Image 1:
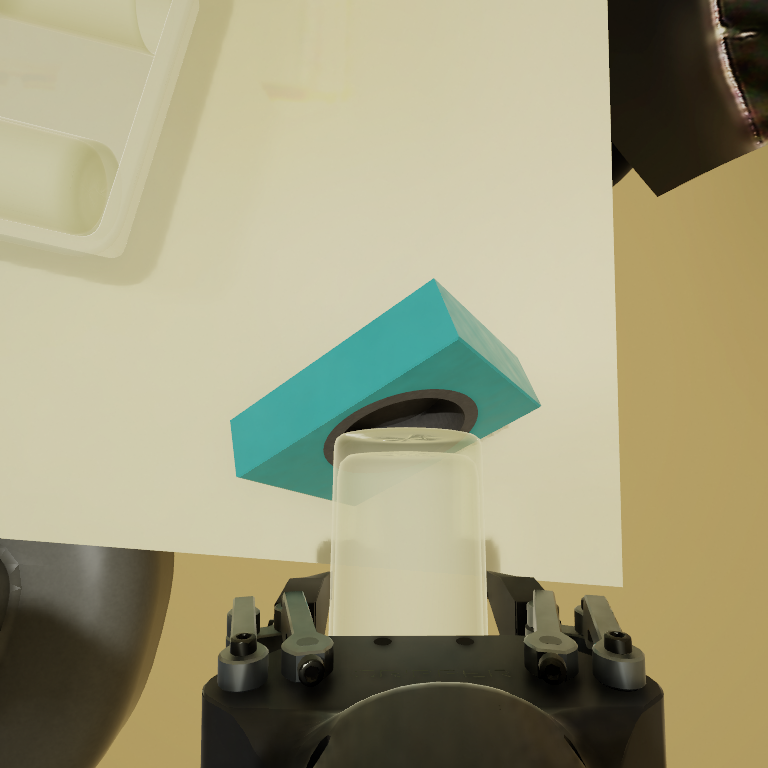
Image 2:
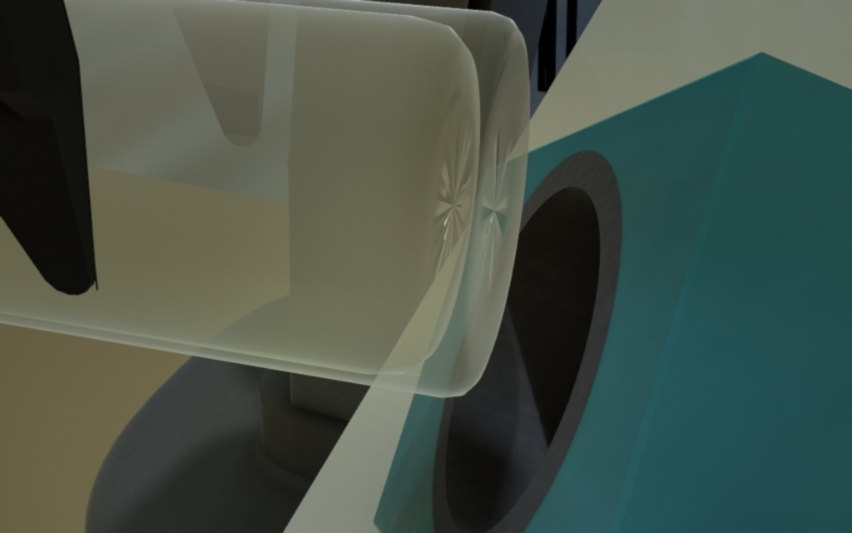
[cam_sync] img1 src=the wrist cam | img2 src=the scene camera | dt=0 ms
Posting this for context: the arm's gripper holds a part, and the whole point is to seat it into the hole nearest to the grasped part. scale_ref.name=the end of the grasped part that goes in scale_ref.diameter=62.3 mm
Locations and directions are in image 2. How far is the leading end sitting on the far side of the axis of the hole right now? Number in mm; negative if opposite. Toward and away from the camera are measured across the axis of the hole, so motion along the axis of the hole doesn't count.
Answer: -10.9

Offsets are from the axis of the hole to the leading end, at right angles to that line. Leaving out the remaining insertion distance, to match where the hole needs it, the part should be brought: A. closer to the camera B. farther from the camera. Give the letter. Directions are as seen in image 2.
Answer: B

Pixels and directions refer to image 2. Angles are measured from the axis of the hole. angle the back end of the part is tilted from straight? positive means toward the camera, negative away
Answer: -23.4°

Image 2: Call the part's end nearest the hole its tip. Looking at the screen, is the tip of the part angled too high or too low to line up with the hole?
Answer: Too high

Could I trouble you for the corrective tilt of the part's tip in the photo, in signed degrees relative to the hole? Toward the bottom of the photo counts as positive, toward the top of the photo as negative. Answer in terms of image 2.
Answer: +10.8°
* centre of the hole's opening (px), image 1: (402, 435)
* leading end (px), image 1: (407, 436)
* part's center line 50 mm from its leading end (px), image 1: (407, 558)
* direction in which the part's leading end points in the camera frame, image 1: [0.01, -0.98, 0.22]
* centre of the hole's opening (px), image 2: (513, 356)
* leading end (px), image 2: (501, 211)
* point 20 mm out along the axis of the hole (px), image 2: (408, 321)
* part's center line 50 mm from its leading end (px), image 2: (217, 175)
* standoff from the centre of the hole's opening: 13.4 mm
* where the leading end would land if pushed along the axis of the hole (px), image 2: (576, 238)
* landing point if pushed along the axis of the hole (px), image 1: (399, 409)
